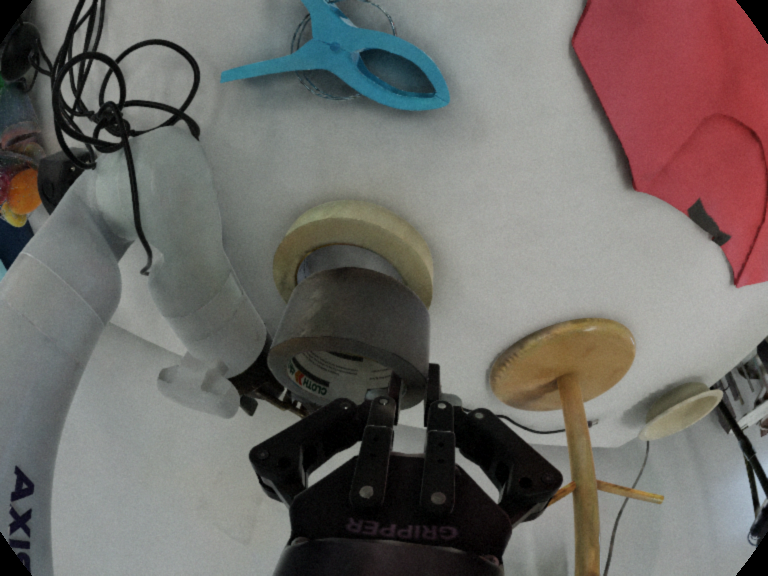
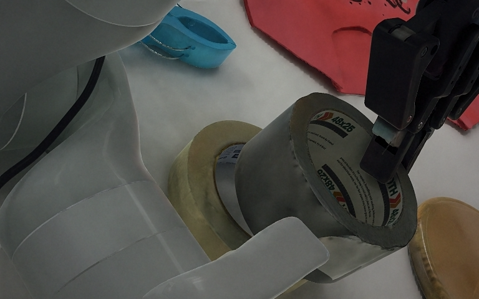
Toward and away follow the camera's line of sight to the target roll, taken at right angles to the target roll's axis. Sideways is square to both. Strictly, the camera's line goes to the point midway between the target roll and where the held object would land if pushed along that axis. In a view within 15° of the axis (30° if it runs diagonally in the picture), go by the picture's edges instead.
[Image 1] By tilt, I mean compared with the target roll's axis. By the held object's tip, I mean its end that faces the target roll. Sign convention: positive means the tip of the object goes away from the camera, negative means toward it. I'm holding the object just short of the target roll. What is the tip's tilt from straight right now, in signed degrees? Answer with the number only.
-3.1

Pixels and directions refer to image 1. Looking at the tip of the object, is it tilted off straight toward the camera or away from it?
Toward

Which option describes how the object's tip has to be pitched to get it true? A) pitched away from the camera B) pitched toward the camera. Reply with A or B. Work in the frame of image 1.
A

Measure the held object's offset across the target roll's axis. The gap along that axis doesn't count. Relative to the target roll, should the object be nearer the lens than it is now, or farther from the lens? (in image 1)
Nearer

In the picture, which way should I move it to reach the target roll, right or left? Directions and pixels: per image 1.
left

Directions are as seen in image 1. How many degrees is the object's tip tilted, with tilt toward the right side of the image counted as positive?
-2.1°
